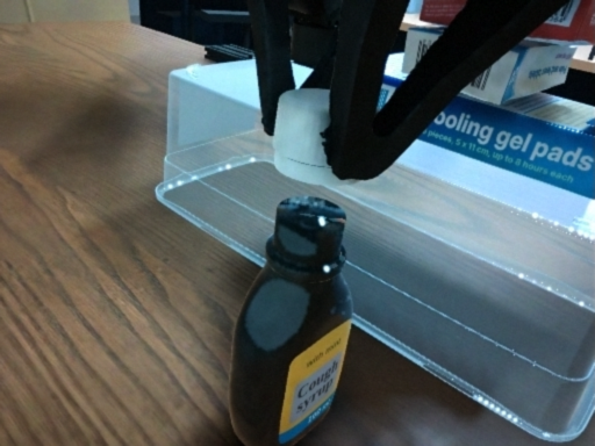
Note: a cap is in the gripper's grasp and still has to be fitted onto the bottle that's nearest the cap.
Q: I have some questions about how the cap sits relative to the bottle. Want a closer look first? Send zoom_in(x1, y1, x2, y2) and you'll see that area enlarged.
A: zoom_in(200, 60, 420, 280)
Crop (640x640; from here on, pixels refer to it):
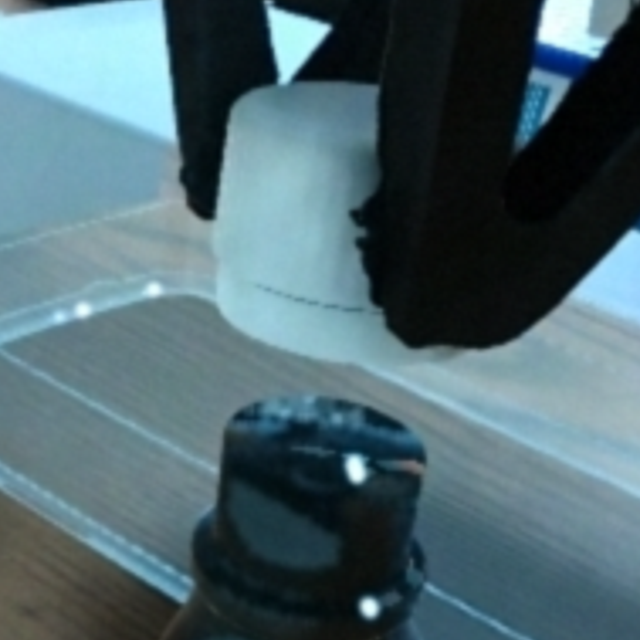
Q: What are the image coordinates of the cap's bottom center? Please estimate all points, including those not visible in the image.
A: (351,314)
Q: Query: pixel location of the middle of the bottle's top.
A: (324,443)
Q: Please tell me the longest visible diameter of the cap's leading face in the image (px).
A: 273
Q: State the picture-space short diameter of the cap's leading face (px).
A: 95
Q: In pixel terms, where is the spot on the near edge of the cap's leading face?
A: (344,365)
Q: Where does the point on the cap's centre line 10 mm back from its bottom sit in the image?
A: (364,222)
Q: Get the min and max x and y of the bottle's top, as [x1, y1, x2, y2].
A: [222, 395, 426, 498]
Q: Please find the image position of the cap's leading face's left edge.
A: (216,296)
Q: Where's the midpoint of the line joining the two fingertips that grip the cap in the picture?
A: (337,284)
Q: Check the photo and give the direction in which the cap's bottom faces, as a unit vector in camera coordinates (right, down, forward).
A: [-0.10, 0.89, 0.45]
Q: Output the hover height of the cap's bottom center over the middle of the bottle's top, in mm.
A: 19.6
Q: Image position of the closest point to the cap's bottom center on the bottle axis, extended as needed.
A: (346,289)
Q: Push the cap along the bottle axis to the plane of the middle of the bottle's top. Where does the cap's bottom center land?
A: (328,472)
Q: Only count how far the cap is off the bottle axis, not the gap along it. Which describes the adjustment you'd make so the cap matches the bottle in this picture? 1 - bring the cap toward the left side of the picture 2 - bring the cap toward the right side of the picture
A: 1
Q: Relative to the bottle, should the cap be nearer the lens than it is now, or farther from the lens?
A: Farther
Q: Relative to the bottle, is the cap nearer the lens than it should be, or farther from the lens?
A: Nearer
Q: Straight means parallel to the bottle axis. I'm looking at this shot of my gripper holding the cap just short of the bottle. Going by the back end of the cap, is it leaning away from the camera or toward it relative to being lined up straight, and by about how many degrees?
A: Away from the camera, 4°
